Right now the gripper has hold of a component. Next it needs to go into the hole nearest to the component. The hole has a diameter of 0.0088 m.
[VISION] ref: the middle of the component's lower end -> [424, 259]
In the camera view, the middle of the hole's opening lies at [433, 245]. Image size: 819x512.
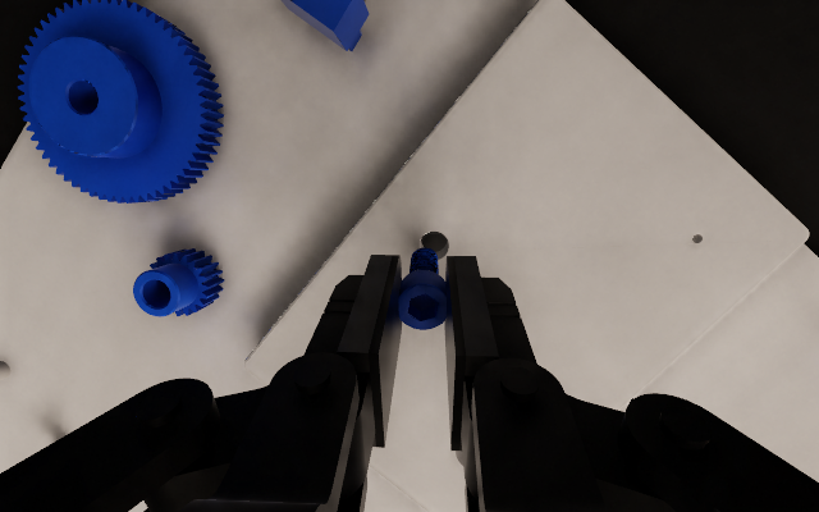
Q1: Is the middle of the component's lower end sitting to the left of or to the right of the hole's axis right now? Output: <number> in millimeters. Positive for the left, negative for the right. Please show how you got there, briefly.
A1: Leading end at [424, 259], hole at [433, 245]
Gap along the axis ≈ 5.8 mm
Pushed straight in, it lands at [424, 255]
Its miss has a component of 9.0 px to the left
Scale that way ≈ 3.2 px/mm
Offset = 9.0 / 3.2 = 2.8 mm
=> 2.8
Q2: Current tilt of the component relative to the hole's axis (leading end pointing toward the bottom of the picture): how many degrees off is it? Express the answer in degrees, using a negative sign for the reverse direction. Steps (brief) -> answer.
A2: Leading end at [424, 259]
20 mm back along its center line: [423, 291]
If it were straight, that would be at [422, 275]
The difference has a component of 16.7 px toward the bottom of the picture
At about 3.86 px/mm, that's 16.7 / 3.86 = 4.3 mm
Its back end leans asin(4.3 / 20) = 12° that way, so its leading end points toward the top of the picture
=> -12
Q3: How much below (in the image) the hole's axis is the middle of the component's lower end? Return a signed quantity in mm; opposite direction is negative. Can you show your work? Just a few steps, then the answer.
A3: Leading end at [424, 259], hole at [433, 245]
Gap along the axis ≈ 5.8 mm
Pushed straight in, it lands at [424, 255]
Its miss has a component of 10.2 px toward the bottom of the picture
Scale that way ≈ 3.15 px/mm
Offset = 10.2 / 3.15 = 3.2 mm
=> 3.2
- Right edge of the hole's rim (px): [448, 245]
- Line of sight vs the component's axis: 24°
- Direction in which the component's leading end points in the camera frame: [0.05, -0.40, 0.92]
